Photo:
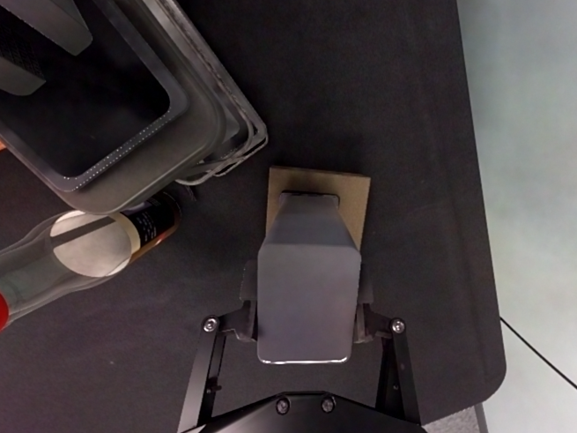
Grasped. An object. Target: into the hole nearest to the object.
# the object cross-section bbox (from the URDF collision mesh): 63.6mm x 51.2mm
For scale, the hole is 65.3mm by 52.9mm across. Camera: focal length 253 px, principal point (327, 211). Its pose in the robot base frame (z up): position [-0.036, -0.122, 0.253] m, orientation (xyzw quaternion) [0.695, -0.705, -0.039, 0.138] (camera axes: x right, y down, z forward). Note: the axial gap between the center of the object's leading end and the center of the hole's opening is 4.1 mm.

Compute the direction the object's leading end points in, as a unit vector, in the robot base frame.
[-0.03, -0.06, -1.00]
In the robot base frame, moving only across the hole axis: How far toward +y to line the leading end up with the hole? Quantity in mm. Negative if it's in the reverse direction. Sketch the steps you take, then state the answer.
Move to the right ≈ 0.7 mm, along [0.18, -0.98, 0.00]
Move further from the camera ≈ -0.2 mm, along [-0.98, -0.18, 0.00]
y: 0.7 × -0.98 + -0.2 × -0.18 = -0.6 mm
Final answer: -0.6
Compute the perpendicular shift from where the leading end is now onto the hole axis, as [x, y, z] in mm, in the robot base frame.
[0.3, -0.6, 0.0]
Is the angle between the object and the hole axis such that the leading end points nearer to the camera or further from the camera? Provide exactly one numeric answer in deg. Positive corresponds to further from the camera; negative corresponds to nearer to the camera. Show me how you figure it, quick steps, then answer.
If it were straight, the object would be seen about 19° from end-on
It's seen about 17° from end-on
Its tail end leans 19 - 17 = 2° nearer to the camera, so its leading end points further from the camera
Final answer: 2
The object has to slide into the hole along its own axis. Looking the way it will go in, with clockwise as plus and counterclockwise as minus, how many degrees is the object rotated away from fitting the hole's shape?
-3°
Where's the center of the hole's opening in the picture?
(308, 227)
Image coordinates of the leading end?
(307, 229)
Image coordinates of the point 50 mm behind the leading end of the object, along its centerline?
(307, 249)
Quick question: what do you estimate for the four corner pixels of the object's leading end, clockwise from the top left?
(279, 192), (338, 195), (333, 262), (277, 261)
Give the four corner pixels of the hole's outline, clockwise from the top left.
(281, 189), (340, 194), (332, 261), (276, 259)
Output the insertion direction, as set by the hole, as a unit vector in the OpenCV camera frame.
[-0.14, -0.25, 0.96]
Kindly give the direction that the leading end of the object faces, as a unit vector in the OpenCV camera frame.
[-0.08, -0.22, 0.97]
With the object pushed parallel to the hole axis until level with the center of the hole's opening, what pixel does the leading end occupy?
(307, 227)
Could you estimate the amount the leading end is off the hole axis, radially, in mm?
0.7 mm
